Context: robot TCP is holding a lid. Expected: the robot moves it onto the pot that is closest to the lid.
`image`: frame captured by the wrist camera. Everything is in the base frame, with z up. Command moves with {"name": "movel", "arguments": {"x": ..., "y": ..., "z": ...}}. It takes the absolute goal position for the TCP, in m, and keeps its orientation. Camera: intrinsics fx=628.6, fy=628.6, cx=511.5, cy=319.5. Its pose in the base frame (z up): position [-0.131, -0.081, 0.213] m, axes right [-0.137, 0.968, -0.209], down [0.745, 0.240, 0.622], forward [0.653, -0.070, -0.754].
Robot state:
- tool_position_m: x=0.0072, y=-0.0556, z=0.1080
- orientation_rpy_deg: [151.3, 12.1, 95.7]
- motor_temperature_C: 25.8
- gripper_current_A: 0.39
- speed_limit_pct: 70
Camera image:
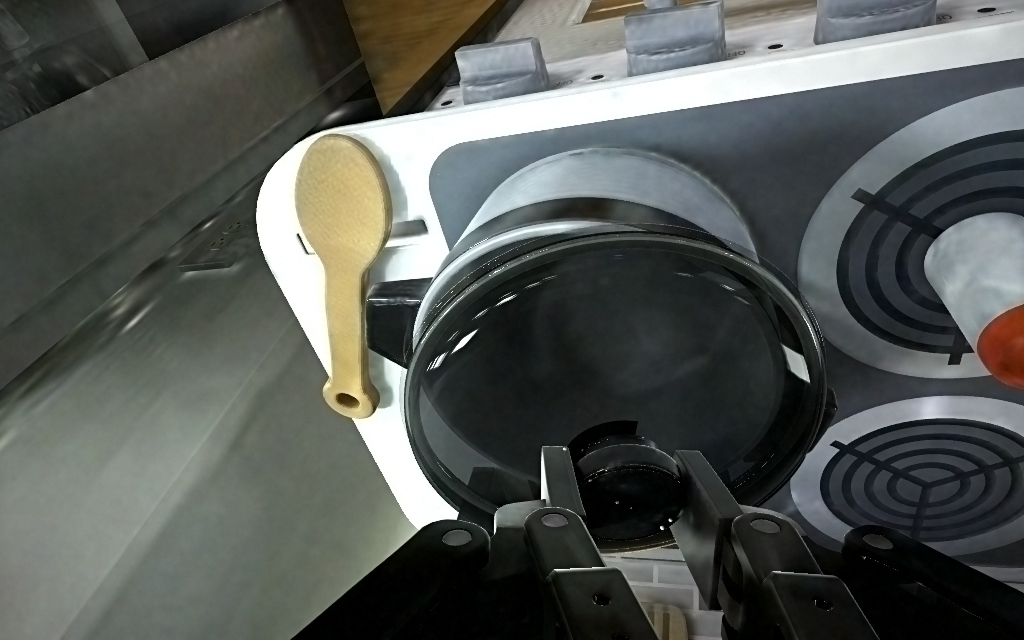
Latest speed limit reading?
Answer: 70%
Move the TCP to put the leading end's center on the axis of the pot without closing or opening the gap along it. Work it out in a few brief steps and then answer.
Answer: Now at x=0.0072, y=-0.0556, z=0.1080
Move by x=0.0190, y=-0.0051, z=0.0000
x: 0.0072 + 0.0190 = 0.0262
y: -0.0556 - 0.0051 = -0.0607
z: 0.1080 + 0.0000 = 0.1080
Final answer: {"name": "movel", "arguments": {"x": 0.0262, "y": -0.0607, "z": 0.1080}}
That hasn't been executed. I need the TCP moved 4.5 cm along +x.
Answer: {"name": "movel", "arguments": {"x": 0.0522, "y": -0.0556, "z": 0.1080}}
